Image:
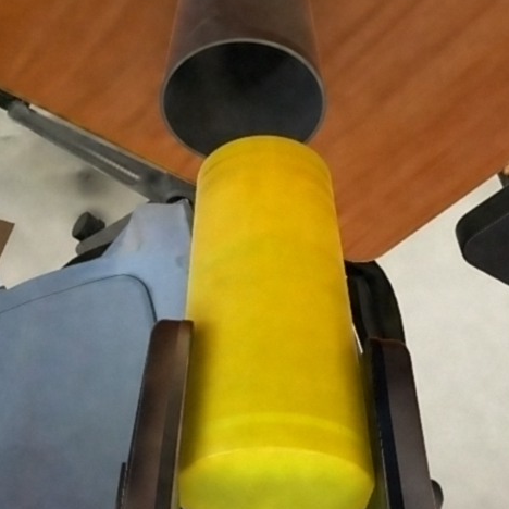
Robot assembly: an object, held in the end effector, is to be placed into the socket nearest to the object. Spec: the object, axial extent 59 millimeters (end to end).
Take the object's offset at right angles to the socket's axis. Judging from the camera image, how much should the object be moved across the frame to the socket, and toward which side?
5 mm toward the left

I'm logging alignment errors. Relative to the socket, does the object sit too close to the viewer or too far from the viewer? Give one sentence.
It sits too close to the viewer.

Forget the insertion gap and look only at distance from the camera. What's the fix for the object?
Move it away from the camera.

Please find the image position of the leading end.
(263, 183)

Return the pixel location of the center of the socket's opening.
(242, 107)

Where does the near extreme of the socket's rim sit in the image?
(241, 41)

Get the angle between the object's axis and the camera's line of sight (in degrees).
47.5 degrees

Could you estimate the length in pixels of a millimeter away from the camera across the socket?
2.9

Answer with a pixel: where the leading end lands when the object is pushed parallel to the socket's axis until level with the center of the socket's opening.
(261, 101)

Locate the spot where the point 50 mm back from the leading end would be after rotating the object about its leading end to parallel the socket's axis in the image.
(270, 426)

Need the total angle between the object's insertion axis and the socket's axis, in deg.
0.2 degrees
